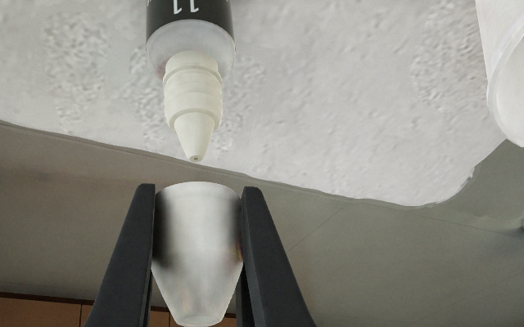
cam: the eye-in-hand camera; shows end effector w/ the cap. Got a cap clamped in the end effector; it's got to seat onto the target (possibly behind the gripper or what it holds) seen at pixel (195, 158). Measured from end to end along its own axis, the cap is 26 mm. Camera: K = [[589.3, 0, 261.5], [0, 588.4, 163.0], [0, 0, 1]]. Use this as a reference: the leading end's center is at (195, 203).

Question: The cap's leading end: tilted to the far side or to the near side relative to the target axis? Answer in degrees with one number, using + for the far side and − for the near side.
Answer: -1

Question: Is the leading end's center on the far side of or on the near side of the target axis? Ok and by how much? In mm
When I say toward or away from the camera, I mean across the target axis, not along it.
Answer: Far side, 2.4 mm

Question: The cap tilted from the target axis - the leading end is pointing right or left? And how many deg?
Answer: Left, 1°

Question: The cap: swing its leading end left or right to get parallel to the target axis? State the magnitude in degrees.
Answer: Right, 1°
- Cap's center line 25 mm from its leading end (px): (199, 318)
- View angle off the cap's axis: 62°
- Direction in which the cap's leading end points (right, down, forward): [-0.08, -0.85, 0.52]
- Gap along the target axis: 9.8 mm
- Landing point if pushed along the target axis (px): (195, 164)
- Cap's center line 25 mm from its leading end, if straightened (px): (196, 317)
